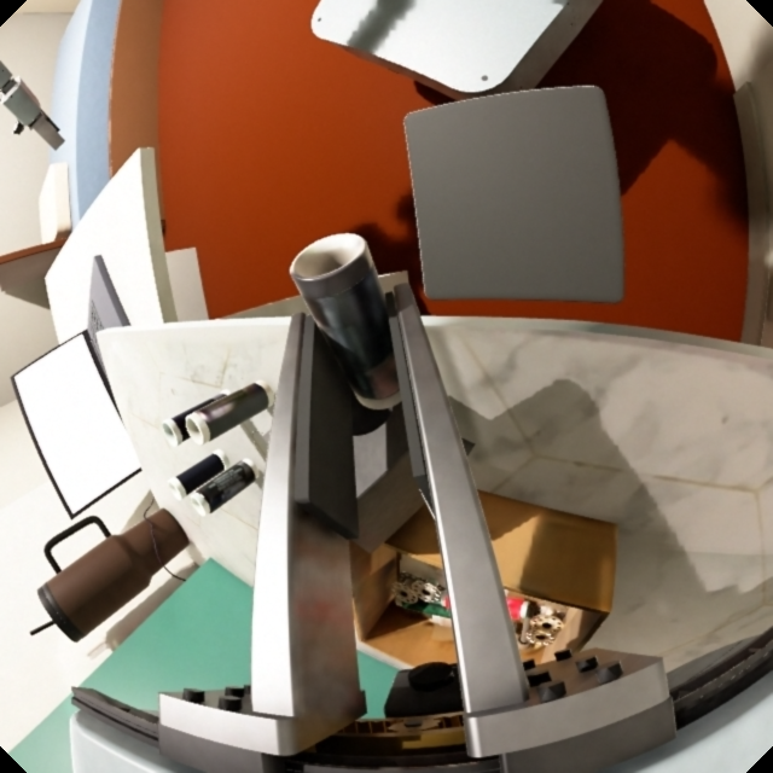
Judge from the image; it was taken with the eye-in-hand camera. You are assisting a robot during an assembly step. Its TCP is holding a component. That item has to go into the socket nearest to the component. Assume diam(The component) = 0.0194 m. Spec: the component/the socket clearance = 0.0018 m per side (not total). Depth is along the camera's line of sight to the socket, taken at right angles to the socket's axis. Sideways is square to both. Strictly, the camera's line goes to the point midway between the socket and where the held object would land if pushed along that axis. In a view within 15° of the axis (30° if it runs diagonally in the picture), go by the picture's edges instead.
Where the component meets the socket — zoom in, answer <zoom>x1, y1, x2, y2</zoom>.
<zoom>250, 190, 560, 500</zoom>
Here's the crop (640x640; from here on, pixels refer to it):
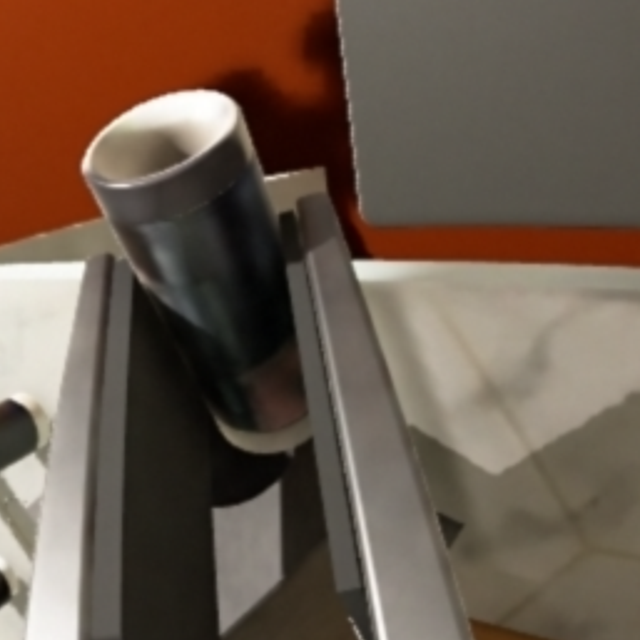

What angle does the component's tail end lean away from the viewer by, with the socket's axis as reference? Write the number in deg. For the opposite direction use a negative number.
-2

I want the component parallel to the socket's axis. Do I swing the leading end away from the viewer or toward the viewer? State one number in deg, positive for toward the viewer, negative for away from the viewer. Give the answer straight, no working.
2
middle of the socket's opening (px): [229, 450]
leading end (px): [275, 404]
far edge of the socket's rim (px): [210, 405]
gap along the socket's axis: 9.3 mm
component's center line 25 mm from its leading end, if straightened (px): [228, 291]
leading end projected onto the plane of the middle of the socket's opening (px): [290, 437]
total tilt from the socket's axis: 2°
